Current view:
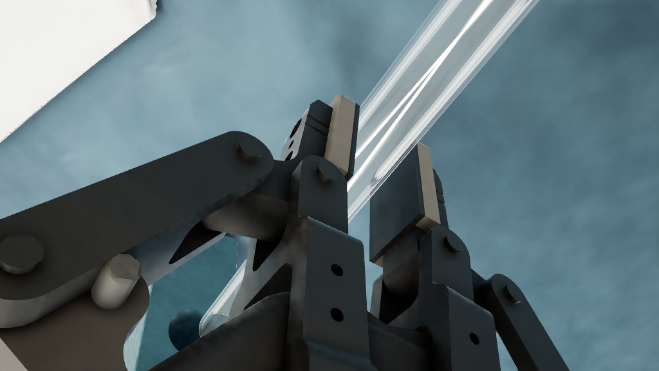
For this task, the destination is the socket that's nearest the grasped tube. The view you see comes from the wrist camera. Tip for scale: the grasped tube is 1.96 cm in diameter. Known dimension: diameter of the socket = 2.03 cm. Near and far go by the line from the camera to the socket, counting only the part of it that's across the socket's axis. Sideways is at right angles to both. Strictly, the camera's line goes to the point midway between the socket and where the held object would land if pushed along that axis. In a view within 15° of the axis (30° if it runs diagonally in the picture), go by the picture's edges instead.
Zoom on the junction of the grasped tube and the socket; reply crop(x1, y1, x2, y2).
crop(120, 201, 290, 371)
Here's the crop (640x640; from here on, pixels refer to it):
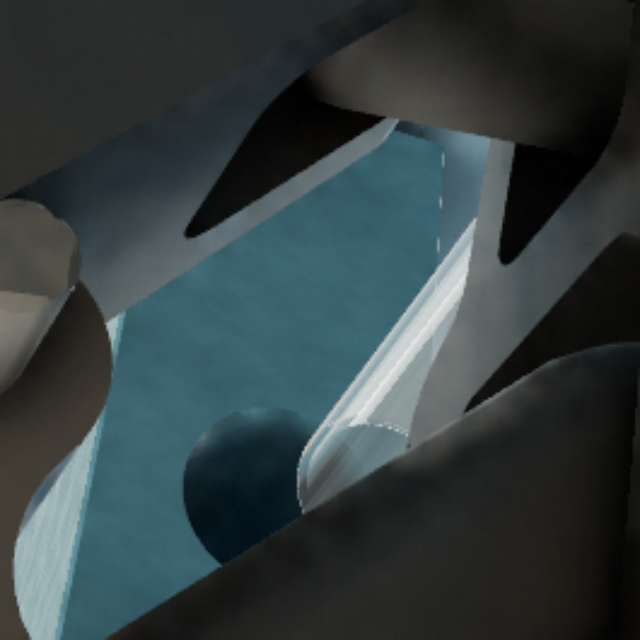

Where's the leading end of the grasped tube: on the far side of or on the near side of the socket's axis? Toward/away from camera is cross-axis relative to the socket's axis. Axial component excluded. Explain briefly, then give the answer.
Leading end at (382, 497), socket at (279, 495)
Gap along the axis ≈ 0.8 mm
Pushed straight in, it lands at (379, 501)
Its miss has a component of 58.6 px to the far side
Scale that way ≈ 8.33 px/mm
Offset = 58.6 / 8.33 = 7.0 mm
Final answer: far side

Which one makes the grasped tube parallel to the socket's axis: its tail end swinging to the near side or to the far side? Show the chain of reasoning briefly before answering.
Leading end at (382, 497)
10 mm back along its center line: (425, 444)
If it were straight, that would be at (422, 450)
The difference has a component of 6.6 px to the far side
At about 8.03 px/mm, that's 6.6 / 8.03 = 0.8 mm
Its tail end leans asin(0.8 / 10) = 5° that way, so its leading end points to the near side
Final answer: near side
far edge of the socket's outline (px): (333, 431)
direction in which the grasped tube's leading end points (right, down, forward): [-0.54, 0.69, 0.48]
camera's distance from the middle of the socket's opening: 21.0 cm
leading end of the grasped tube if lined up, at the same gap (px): (282, 491)
